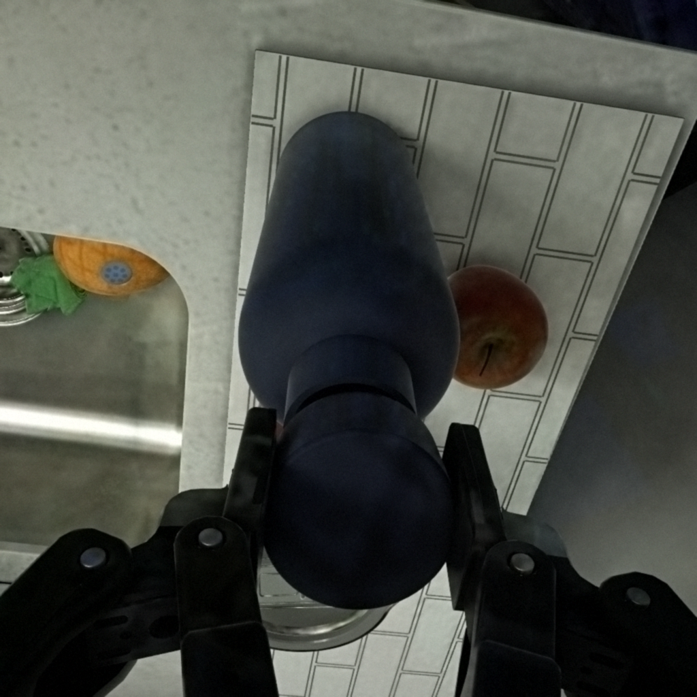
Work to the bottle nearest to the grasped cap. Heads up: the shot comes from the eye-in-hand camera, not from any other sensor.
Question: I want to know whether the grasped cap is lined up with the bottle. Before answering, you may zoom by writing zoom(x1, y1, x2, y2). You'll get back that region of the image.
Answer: zoom(210, 270, 580, 640)
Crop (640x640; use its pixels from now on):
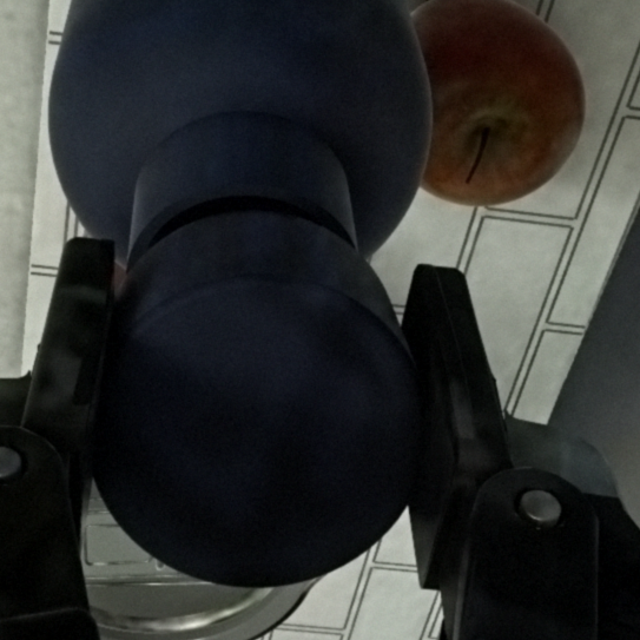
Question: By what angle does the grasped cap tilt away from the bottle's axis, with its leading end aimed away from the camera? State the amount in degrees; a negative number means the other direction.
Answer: 18
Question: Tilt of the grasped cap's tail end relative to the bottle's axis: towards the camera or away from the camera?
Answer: Towards
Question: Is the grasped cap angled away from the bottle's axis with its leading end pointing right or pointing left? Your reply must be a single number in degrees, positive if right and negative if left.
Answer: -1
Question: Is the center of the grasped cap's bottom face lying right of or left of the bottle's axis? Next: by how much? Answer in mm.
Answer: Right, 0.9 mm
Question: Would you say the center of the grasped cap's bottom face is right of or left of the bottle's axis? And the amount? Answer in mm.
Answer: Right, 0.9 mm
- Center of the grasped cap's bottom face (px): (250, 347)
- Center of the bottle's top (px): (243, 281)
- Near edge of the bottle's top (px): (240, 183)
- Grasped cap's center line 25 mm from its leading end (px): (257, 431)
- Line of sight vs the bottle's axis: 39°
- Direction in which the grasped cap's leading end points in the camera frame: [-0.02, -0.24, 0.97]
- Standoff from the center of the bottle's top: 14.6 mm
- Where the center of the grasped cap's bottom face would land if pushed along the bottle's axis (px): (249, 283)
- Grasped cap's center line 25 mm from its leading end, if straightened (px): (254, 481)
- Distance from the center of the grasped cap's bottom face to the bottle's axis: 1.0 mm
